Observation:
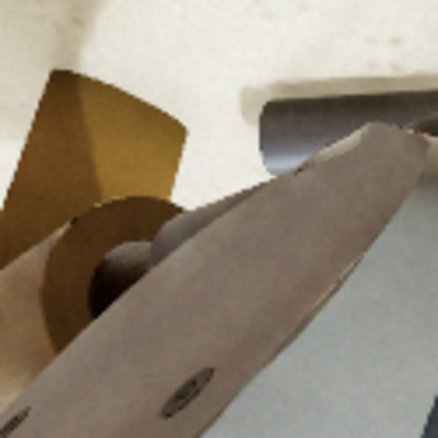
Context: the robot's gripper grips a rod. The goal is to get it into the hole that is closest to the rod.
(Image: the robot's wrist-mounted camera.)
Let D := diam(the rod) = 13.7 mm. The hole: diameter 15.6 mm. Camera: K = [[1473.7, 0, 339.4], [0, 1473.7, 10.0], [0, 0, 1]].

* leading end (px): (199, 268)
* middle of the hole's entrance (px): (144, 298)
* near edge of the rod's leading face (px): (151, 291)
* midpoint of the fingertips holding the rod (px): (434, 127)
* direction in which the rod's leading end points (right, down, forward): [-0.47, 0.27, 0.84]
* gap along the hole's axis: 24.5 mm
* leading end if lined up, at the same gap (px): (211, 265)
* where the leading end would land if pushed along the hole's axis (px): (133, 300)
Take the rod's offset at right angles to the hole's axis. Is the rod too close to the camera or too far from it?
Too close
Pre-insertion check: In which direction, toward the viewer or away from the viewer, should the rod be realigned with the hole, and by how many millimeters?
Away from the viewer, 1.6 mm
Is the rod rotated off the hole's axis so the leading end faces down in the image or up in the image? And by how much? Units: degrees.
4° up
